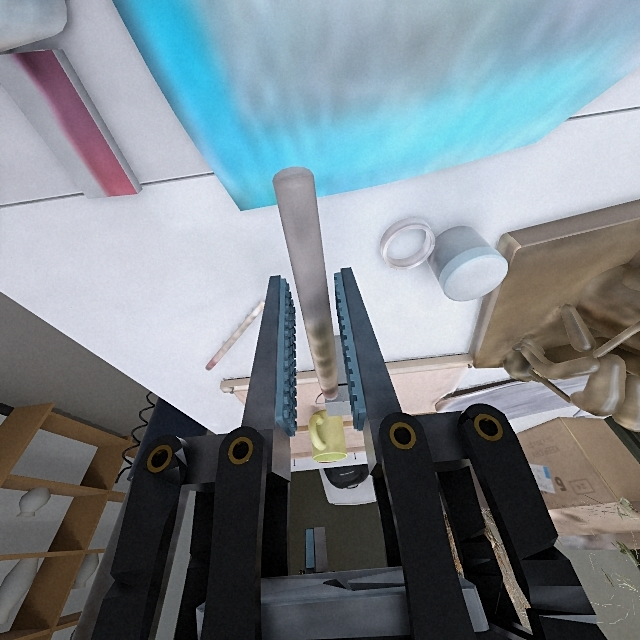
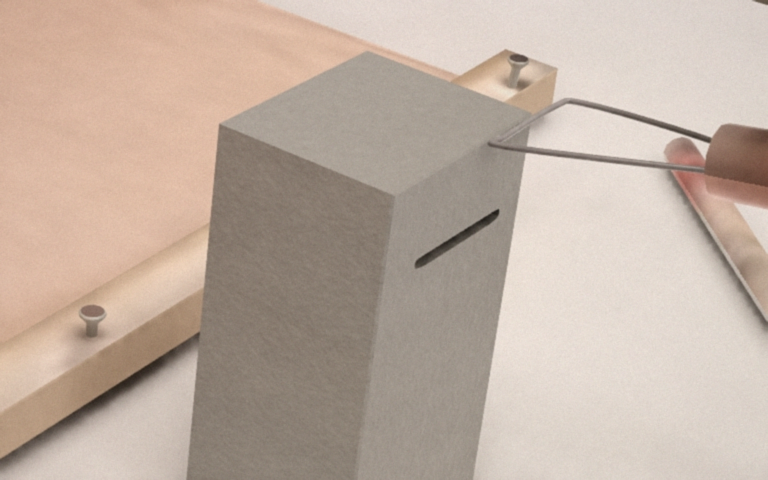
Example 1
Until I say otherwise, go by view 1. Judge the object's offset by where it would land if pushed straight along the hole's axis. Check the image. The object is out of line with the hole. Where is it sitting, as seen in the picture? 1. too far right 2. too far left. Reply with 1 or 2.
2
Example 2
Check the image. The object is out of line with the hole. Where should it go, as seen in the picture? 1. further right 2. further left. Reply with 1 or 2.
1
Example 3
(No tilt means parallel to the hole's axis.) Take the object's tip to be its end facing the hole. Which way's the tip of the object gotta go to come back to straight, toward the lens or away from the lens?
Toward
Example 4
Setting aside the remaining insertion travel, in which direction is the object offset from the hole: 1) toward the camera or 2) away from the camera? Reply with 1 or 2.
1
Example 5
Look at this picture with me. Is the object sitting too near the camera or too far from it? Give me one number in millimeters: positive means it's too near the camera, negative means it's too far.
+23.5 mm
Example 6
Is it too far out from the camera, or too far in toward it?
Too far in toward the camera, 23.5 mm.
